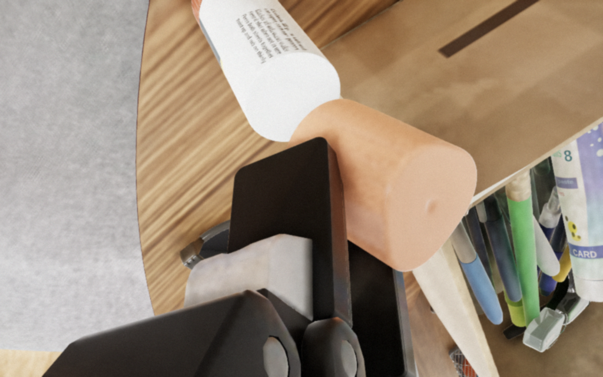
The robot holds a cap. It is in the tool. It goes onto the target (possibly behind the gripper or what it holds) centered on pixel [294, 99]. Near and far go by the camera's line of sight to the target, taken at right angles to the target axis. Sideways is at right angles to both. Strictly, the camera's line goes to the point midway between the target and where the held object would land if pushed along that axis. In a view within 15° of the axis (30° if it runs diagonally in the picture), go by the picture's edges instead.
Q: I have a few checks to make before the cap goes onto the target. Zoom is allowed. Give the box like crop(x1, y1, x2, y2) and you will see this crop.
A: crop(200, 20, 510, 330)
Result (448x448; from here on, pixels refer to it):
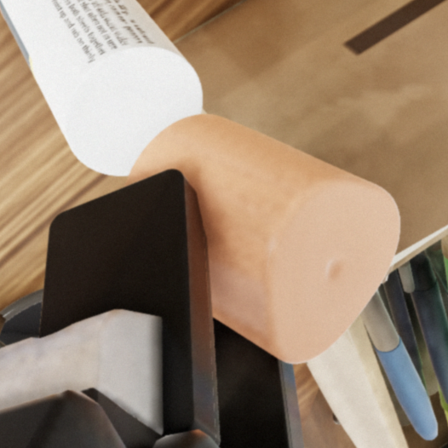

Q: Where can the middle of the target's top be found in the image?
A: (135, 115)

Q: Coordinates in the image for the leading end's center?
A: (189, 199)

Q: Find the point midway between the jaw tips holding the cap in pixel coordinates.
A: (171, 257)

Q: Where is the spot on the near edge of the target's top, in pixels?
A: (100, 61)

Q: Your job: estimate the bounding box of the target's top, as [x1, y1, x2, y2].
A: [64, 48, 203, 175]

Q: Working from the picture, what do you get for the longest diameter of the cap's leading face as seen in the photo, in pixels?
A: 175 px

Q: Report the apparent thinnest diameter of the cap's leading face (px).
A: 123 px

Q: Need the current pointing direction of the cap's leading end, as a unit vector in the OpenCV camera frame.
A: [-0.60, -0.35, 0.72]

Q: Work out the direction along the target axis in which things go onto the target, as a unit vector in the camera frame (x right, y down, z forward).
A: [-0.34, -0.61, 0.72]

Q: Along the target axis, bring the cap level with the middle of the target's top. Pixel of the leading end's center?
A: (134, 115)

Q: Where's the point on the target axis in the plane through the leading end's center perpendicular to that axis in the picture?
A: (191, 198)

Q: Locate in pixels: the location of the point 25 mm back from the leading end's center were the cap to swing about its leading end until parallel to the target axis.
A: (258, 304)

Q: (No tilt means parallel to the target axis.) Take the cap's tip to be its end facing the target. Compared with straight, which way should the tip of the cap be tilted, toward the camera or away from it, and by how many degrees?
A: Toward the camera, 2°

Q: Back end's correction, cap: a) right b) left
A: b

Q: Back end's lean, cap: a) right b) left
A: a

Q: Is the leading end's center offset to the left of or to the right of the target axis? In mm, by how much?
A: left, 0.3 mm
